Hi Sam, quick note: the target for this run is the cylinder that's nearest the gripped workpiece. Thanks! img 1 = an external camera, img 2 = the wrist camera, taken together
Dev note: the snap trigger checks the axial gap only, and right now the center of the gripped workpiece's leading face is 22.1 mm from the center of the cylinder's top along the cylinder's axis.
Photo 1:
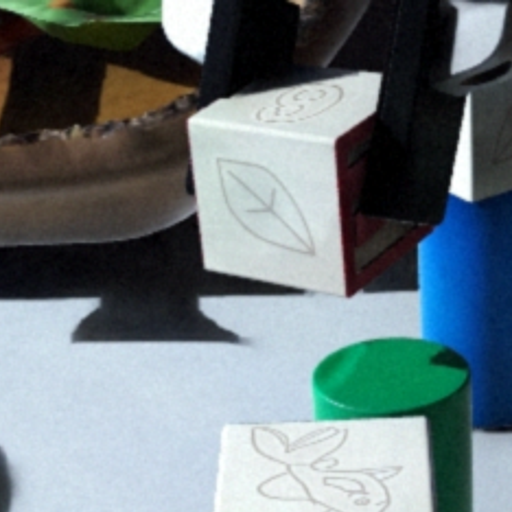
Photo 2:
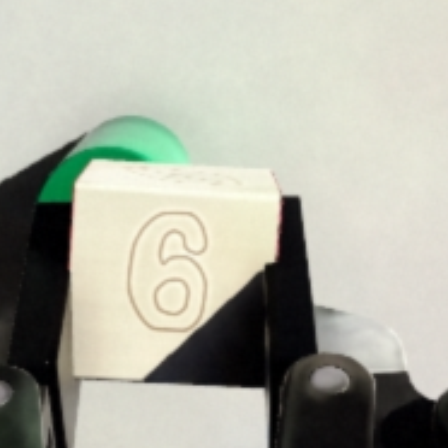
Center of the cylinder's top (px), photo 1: [390, 372]
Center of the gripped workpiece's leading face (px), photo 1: [319, 252]
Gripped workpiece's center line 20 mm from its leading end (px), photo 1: [311, 151]
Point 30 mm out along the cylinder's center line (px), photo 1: [386, 222]
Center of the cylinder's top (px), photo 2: [107, 223]
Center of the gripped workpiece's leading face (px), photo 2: [176, 249]
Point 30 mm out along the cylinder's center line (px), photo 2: [91, 261]
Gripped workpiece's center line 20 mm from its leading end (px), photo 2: [173, 274]
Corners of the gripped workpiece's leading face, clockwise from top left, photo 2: [90, 158], [271, 169], [260, 338], [81, 328]
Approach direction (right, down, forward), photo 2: [-0.04, -0.14, 0.99]
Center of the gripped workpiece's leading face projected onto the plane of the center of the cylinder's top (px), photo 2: [180, 223]
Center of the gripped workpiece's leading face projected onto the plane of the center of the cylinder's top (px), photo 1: [324, 359]

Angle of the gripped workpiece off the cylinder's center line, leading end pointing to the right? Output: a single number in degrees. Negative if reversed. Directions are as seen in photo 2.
-1

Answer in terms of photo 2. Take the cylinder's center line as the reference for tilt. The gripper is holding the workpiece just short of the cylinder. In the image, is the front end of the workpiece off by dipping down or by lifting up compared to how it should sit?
down

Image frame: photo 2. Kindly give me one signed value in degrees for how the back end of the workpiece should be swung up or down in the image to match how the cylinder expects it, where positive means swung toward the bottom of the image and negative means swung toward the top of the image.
+2°

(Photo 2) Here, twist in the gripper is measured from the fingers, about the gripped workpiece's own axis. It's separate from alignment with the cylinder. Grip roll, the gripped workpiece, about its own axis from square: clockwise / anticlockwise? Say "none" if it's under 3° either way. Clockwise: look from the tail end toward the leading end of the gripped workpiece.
Clockwise
